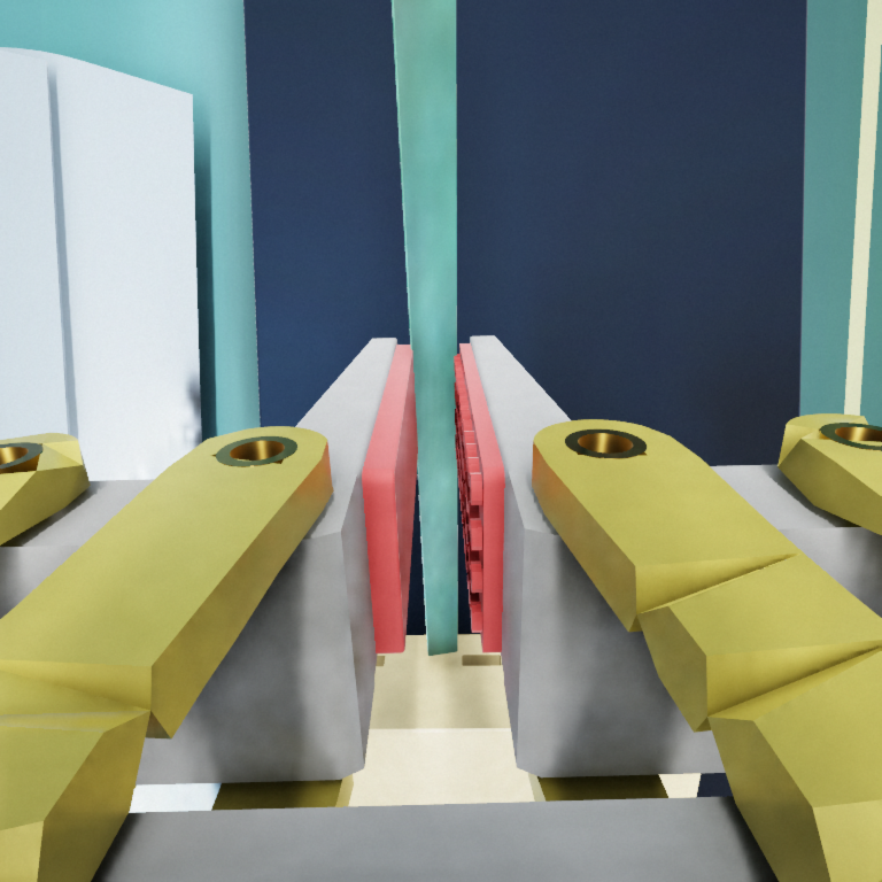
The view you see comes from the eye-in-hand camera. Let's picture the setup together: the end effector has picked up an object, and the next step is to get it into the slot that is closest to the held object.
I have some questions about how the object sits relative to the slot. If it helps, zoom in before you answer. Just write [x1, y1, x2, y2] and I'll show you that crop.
[360, 550, 530, 720]
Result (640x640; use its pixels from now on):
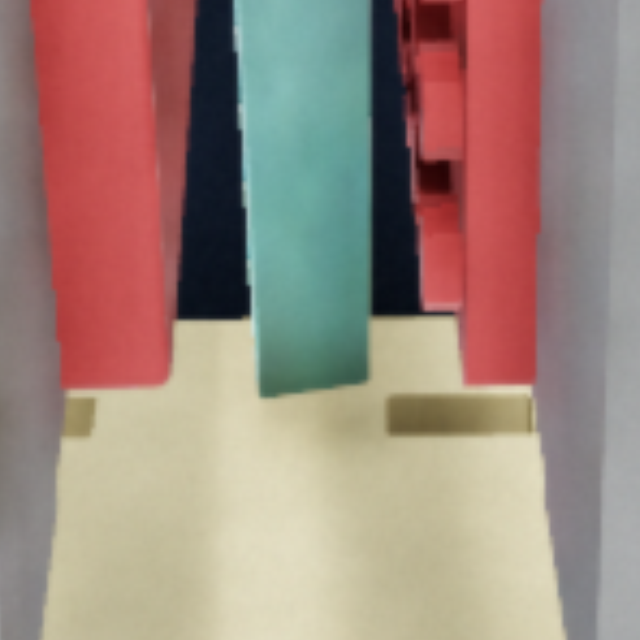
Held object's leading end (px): (313, 382)
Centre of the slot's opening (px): (459, 414)
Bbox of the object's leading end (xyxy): [255, 364, 370, 401]
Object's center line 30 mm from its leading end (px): (304, 100)
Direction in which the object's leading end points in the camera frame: [0.02, 0.80, 0.60]
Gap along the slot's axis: 3 mm
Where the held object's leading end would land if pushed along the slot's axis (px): (314, 413)

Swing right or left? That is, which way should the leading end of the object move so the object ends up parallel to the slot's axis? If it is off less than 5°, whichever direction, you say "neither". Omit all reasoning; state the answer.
neither

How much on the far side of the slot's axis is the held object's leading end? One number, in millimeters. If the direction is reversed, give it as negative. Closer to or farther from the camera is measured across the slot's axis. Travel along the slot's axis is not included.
0

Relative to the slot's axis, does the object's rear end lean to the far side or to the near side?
Near side

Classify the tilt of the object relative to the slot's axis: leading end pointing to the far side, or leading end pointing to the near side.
Far side

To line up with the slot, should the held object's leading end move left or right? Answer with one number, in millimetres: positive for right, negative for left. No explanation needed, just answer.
10

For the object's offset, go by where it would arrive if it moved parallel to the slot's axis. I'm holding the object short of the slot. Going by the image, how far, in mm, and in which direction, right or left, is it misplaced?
10 mm, left

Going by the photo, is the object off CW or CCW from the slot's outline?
It's off 10° CCW.
